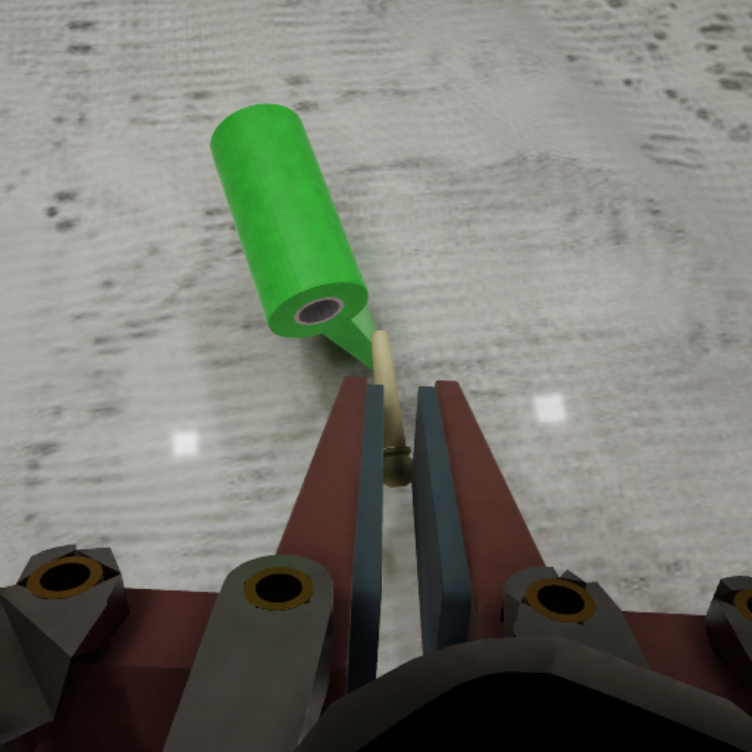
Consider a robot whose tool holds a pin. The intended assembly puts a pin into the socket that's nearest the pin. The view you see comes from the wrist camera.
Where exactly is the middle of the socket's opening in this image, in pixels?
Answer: (319, 311)
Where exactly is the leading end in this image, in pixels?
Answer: (379, 332)
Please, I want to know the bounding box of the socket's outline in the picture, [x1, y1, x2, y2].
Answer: [298, 300, 339, 322]
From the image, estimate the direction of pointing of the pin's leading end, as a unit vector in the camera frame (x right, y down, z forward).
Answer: [-0.12, -0.97, 0.23]
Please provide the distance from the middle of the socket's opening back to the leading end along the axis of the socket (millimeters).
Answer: 6.4
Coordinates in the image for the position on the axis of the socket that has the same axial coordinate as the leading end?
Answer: (329, 340)
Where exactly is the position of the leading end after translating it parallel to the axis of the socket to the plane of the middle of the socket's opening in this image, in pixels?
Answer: (368, 304)
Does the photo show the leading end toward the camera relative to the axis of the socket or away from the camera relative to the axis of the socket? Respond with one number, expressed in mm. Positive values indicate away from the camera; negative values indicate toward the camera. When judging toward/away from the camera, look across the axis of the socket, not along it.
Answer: +4.5
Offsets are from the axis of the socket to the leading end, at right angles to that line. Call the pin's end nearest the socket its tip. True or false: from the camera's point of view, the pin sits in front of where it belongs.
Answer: False
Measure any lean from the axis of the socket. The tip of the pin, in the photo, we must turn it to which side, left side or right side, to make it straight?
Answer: left
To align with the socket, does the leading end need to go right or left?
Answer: left
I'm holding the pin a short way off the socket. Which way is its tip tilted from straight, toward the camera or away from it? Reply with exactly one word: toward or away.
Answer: toward
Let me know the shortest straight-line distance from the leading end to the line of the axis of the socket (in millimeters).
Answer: 10.5
